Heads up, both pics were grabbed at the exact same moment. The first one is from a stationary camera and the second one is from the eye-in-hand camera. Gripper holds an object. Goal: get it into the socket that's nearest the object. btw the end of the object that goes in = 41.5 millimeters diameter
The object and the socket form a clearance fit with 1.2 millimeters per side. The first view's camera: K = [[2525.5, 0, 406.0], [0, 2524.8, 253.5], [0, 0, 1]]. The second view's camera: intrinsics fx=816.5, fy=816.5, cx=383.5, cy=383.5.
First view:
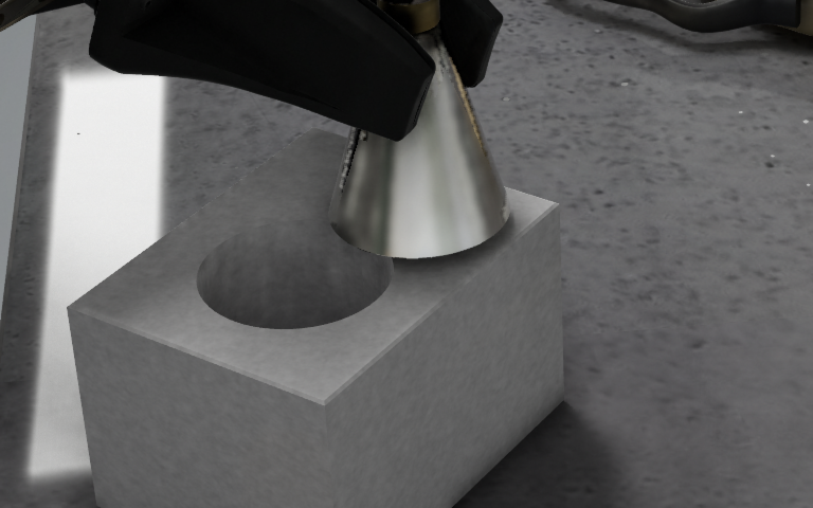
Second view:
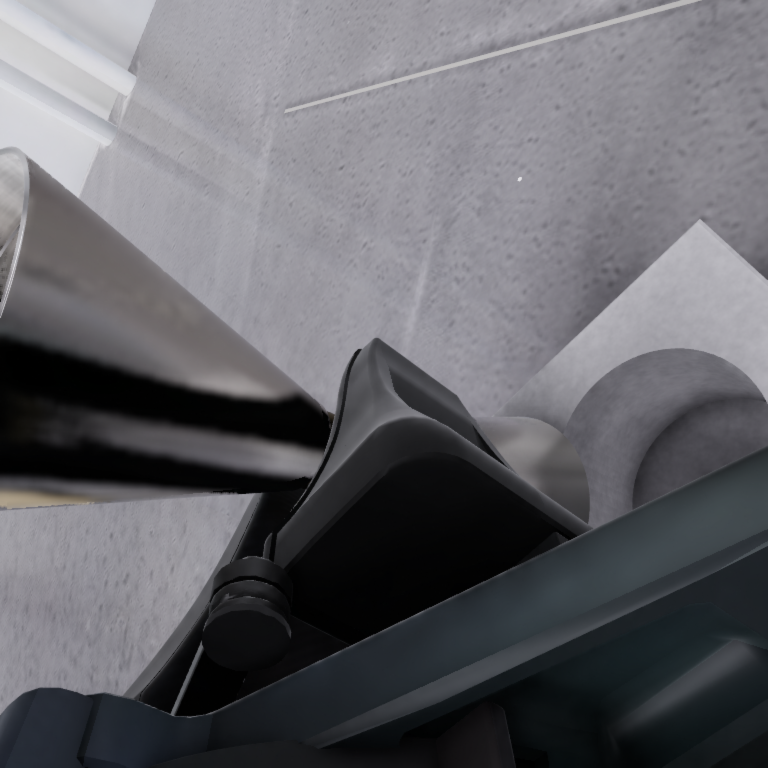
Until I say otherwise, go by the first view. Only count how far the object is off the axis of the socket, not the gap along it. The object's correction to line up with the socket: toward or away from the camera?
Toward

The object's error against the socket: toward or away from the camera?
Away

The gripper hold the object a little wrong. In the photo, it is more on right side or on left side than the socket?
Right side

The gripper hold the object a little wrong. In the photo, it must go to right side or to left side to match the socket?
Left side

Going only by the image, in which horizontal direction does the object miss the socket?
Rightward
